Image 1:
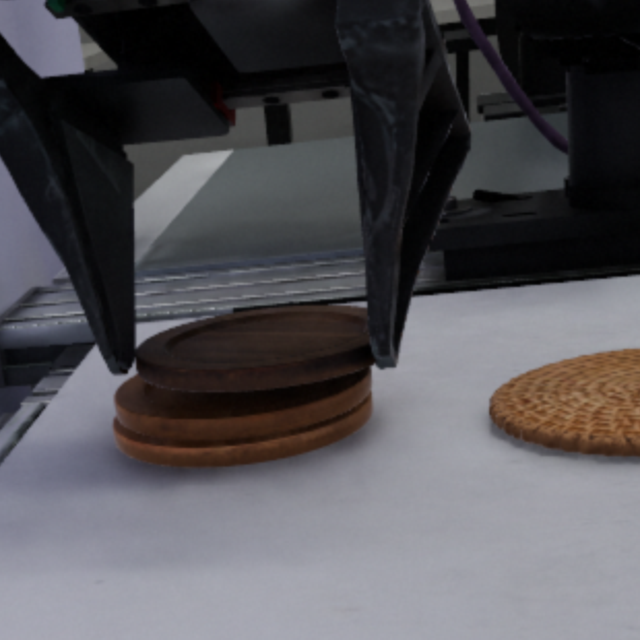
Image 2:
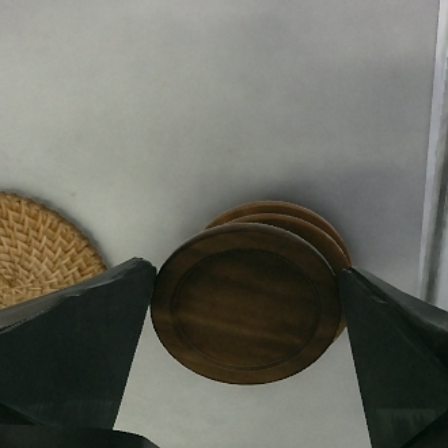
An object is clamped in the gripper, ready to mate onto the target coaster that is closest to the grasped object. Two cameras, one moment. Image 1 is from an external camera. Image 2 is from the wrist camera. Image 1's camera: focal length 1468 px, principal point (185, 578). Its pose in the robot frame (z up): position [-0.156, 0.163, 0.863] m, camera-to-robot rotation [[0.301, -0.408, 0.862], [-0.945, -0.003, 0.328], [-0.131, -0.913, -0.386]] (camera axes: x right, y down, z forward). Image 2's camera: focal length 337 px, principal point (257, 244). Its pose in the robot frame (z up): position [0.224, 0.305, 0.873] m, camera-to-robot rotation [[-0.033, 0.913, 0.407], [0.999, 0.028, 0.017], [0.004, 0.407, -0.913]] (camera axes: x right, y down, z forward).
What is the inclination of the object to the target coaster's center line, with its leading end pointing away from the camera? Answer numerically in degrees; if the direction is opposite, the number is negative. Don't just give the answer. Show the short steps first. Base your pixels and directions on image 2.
Leading end at (246, 307)
10 mm back along its center line: (245, 320)
If it were straight, that would be at (245, 319)
The difference has a component of 0.4 px away from the camera
At about 1.76 px/mm, that's 0.4 / 1.76 = 0.2 mm
Its rear end leans asin(0.2 / 10) = 1° that way, so its leading end points towards the camera
Final answer: -1
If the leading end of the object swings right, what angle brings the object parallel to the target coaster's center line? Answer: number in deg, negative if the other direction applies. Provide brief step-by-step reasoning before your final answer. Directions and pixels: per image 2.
Leading end at (246, 307)
10 mm back along its center line: (245, 320)
If it were straight, that would be at (245, 319)
The difference has a component of 0.0 px left
At about 2.14 px/mm, that's 0.0 / 2.14 = 0.0 mm
Its rear end leans asin(0.0 / 10) = 0° that way
Final answer: 0
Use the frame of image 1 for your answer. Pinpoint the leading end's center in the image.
(267, 356)
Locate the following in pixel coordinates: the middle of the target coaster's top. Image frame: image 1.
(240, 378)
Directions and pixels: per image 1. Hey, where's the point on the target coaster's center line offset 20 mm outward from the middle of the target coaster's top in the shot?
(234, 322)
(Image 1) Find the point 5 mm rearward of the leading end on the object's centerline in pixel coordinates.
(266, 342)
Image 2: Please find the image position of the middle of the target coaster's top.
(268, 301)
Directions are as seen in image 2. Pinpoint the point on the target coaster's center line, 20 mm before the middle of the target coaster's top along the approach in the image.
(269, 325)
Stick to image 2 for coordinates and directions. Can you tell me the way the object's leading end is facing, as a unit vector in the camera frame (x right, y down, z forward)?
[0.00, -0.43, 0.90]
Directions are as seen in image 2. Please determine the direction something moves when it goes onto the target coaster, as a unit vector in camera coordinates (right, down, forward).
[0.00, -0.41, 0.91]
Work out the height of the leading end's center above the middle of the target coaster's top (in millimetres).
7.8
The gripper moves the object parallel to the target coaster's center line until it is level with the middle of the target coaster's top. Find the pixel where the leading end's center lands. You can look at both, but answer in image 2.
(246, 298)
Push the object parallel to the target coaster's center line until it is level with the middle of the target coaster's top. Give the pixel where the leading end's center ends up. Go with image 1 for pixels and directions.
(270, 378)
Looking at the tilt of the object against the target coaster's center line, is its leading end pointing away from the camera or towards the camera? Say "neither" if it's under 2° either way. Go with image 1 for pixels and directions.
neither
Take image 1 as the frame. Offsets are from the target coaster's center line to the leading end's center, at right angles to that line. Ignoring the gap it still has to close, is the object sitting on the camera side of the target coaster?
Yes
